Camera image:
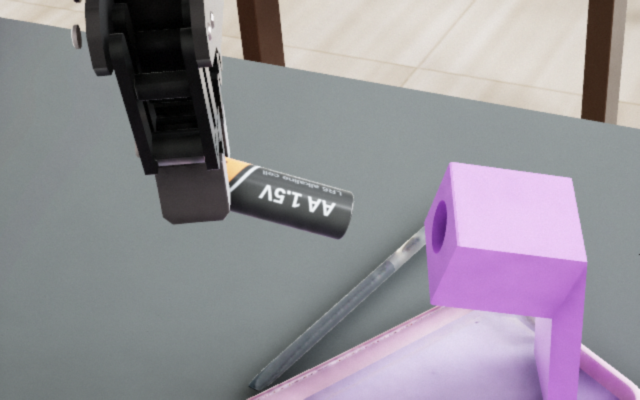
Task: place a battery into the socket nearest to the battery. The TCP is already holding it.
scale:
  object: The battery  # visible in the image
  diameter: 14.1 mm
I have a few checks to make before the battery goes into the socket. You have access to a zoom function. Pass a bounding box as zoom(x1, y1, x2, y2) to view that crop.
zoom(180, 0, 540, 360)
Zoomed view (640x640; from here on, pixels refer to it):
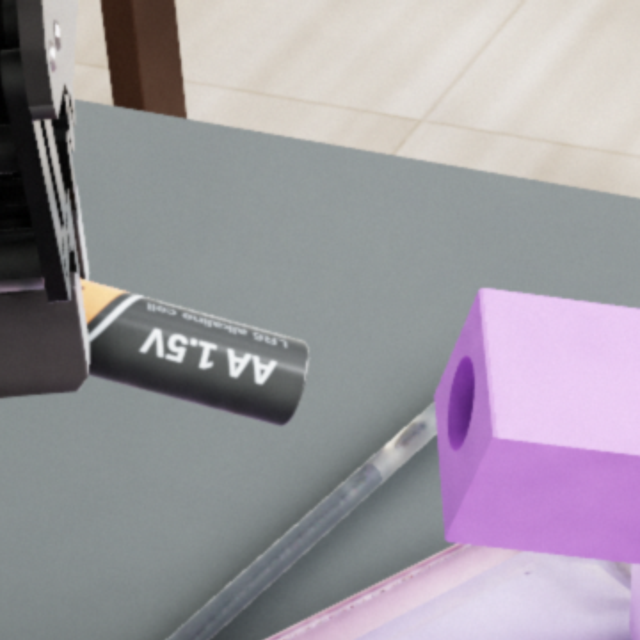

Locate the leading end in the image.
(295, 384)

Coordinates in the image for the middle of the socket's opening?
(460, 403)

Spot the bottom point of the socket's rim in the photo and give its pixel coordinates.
(454, 451)

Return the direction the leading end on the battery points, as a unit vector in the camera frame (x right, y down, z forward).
[0.94, 0.26, 0.24]

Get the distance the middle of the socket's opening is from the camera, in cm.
32.2 cm

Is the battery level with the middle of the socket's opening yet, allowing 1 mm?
no

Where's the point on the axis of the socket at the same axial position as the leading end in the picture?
(303, 383)

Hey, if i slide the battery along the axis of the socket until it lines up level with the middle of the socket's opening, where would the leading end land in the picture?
(450, 404)

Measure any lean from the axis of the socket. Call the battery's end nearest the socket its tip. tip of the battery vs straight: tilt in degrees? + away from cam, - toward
+6°

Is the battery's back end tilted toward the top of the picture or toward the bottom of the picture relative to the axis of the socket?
up

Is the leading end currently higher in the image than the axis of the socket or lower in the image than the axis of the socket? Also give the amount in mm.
0.3 mm lower

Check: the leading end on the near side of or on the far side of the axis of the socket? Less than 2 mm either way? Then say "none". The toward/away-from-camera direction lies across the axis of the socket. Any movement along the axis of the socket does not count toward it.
far side

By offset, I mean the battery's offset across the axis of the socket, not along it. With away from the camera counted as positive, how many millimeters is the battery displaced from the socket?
6.6 mm

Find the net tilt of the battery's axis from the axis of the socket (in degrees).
10
